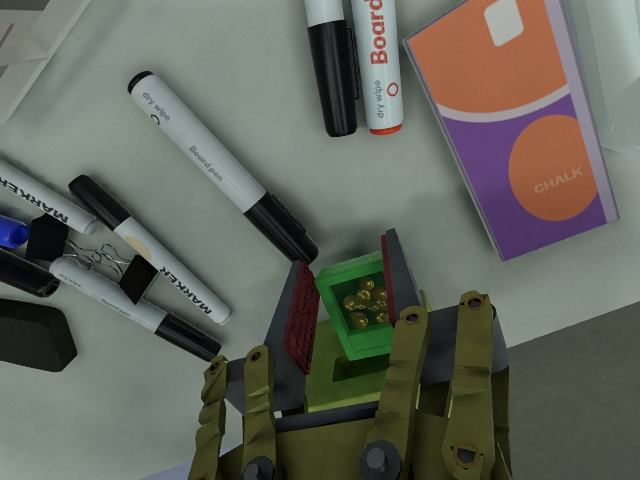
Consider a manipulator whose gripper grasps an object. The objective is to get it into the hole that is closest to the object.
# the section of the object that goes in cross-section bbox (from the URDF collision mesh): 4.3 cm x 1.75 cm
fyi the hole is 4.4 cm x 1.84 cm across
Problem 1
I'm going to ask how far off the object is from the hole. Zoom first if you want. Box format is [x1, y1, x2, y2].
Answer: [310, 240, 490, 420]
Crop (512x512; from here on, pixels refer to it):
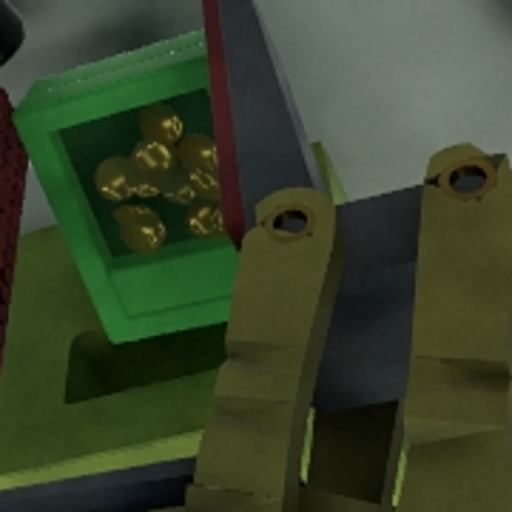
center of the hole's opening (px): (163, 344)
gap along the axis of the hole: 2.5 mm
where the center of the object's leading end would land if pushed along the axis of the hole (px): (219, 309)

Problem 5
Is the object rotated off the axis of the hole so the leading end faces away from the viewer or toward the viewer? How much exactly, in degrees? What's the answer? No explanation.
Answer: toward, 8.4°

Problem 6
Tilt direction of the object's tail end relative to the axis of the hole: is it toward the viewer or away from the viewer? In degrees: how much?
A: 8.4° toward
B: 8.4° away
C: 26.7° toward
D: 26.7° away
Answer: B

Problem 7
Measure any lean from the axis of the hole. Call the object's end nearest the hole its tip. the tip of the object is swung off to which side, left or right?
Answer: left

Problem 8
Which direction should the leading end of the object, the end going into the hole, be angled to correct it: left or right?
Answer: right
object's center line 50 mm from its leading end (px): (126, 85)
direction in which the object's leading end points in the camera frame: [0.38, 0.90, 0.23]
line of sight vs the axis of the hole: 47.6°
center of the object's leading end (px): (214, 301)

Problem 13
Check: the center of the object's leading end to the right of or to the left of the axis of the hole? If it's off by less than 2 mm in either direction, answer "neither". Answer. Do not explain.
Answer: right

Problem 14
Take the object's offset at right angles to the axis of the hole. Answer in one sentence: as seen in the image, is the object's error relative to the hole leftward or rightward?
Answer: Its error is rightward.
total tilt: 11.2°
